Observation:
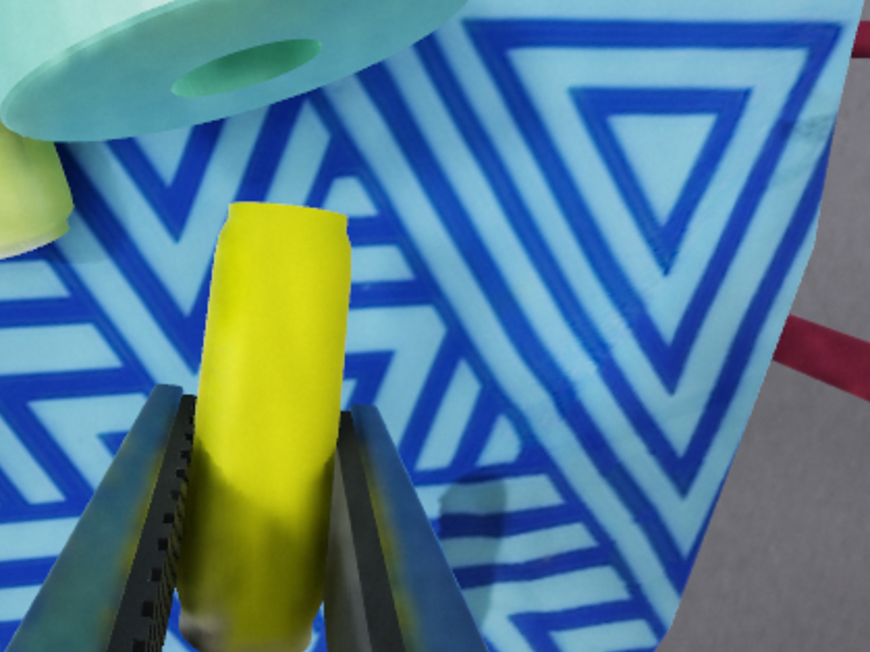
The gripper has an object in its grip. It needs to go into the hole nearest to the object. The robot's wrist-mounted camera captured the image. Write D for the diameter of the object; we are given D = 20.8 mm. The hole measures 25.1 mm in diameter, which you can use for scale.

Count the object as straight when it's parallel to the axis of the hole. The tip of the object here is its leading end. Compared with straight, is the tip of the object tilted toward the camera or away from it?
The tip is tilted 5° away from the camera.
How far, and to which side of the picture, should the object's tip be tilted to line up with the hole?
23° to the left
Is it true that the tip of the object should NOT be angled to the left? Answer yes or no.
no
